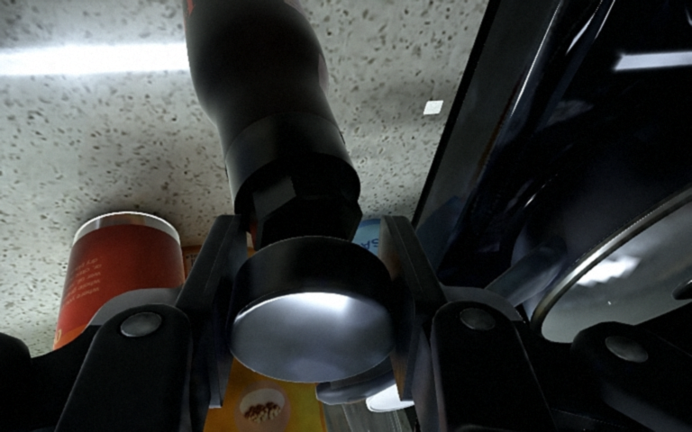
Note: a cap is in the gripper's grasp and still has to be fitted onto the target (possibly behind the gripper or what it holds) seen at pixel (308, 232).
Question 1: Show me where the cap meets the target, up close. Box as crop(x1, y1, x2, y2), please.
crop(190, 130, 440, 380)
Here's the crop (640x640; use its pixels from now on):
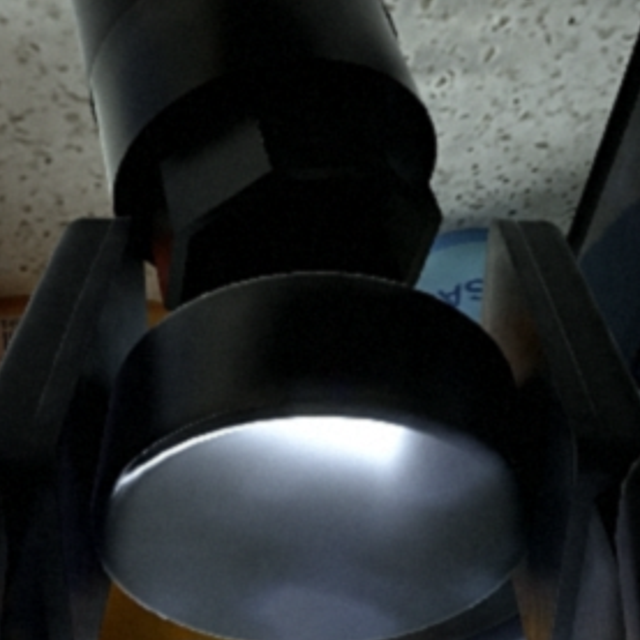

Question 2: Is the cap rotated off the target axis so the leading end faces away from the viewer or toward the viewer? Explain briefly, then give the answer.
If it were straight, the cap would be seen about 61° from end-on
It's seen about 51° from end-on
Its rear end leans 61 - 51 = 10° toward the viewer, so its leading end points away from the viewer
So: Away

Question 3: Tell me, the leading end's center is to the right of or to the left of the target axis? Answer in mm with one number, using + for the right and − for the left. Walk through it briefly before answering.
Leading end at (317, 409), target at (304, 262)
Gap along the axis ≈ 17.1 mm
Pushed straight on, it lands at (272, 250)
Its miss has a component of 27.6 px to the left
Scale that way ≈ 10.93 px/mm
Offset = 27.6 / 10.93 = 2.5 mm
So: -2.5

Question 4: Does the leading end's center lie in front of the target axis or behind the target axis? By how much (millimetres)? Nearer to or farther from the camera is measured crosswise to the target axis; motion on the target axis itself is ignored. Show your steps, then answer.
Leading end at (317, 409), target at (304, 262)
Gap along the axis ≈ 17.1 mm
Pushed straight on, it lands at (272, 250)
Its miss has a component of 20.2 px toward the viewer
Scale that way ≈ 6.58 px/mm
Offset = 20.2 / 6.58 = 3.1 mm
So: In front, 3.1 mm

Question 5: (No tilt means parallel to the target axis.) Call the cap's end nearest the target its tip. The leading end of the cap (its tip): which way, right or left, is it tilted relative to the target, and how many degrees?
Right, 12°

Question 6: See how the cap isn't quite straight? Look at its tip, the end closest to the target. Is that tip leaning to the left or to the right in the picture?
Right

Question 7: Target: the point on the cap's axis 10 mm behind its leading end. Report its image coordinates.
(317, 515)

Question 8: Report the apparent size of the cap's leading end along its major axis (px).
403 px

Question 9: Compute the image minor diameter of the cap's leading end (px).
256 px

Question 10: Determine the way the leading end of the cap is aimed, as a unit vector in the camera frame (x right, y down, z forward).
[-0.06, -0.66, 0.75]
